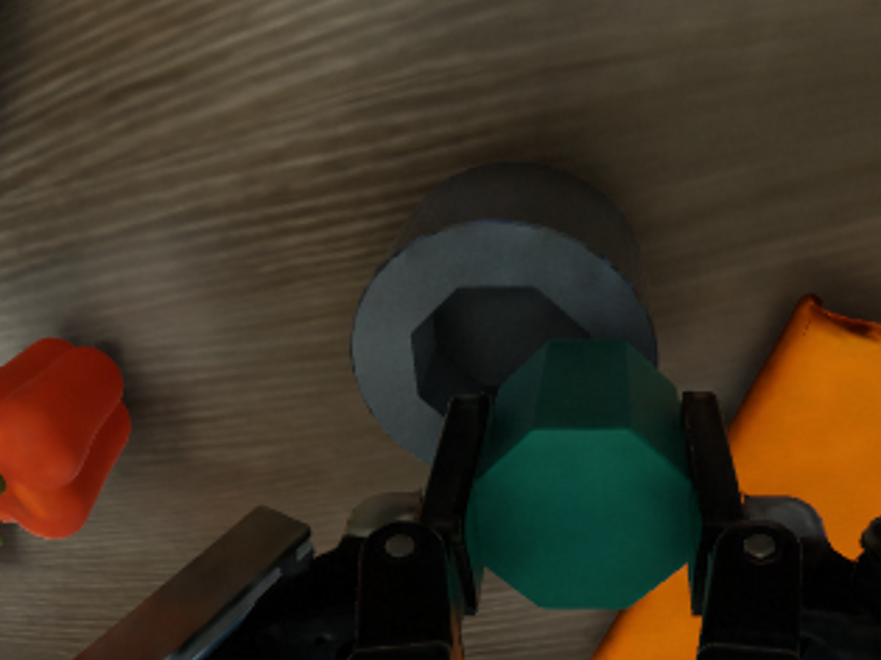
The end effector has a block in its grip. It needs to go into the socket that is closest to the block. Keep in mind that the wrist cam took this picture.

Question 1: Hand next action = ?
Swing the block's back end 8° farther from the camera, pivoting on its leading end. Move the block 19.0 mm left and 7.9 mm closer to the camera. Then slide it straight in.

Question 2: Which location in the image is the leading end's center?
[588, 419]

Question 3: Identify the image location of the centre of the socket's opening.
[501, 367]

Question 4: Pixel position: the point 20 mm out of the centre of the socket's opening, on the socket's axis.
[491, 420]

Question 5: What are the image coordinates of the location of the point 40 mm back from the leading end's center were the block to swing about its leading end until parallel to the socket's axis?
[587, 551]

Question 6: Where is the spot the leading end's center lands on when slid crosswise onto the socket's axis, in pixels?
[499, 379]

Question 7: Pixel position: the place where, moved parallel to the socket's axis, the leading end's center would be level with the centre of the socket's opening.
[588, 406]
